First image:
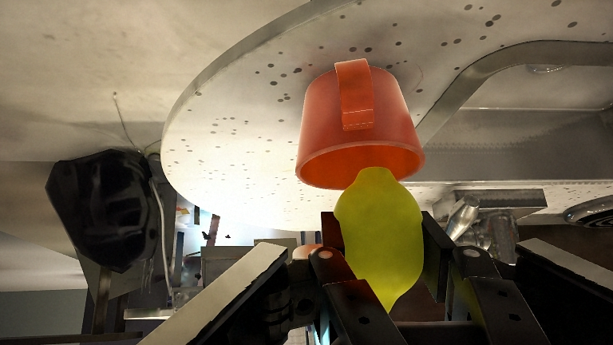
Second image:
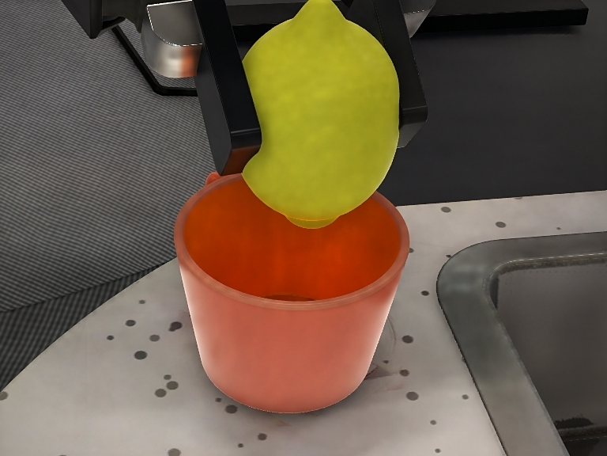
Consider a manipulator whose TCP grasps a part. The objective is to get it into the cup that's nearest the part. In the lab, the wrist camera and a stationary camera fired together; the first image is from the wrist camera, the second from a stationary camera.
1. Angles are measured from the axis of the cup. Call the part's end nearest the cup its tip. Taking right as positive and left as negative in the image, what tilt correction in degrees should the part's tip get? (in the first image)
-4°

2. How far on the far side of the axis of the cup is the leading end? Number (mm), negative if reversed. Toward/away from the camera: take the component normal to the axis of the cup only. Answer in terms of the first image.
-3

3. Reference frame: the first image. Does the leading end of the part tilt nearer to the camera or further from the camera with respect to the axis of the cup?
nearer

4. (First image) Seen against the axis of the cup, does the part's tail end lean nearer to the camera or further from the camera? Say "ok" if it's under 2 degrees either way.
further

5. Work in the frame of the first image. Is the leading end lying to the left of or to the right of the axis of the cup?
right

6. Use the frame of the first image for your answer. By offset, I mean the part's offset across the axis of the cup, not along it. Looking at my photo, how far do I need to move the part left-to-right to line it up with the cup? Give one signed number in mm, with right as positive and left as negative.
-7 mm
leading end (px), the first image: (374, 167)
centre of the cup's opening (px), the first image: (359, 170)
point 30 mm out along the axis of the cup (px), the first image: (366, 236)
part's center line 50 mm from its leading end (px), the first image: (379, 285)
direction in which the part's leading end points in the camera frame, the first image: [0.01, -0.97, 0.26]
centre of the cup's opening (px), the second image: (292, 229)
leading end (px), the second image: (311, 216)
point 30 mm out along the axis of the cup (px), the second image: (298, 124)
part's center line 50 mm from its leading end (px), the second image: (319, 48)
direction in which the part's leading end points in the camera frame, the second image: [-0.03, 0.73, 0.68]
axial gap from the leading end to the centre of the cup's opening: 0 mm
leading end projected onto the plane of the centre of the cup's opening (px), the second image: (311, 217)
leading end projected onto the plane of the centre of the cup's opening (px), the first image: (374, 167)
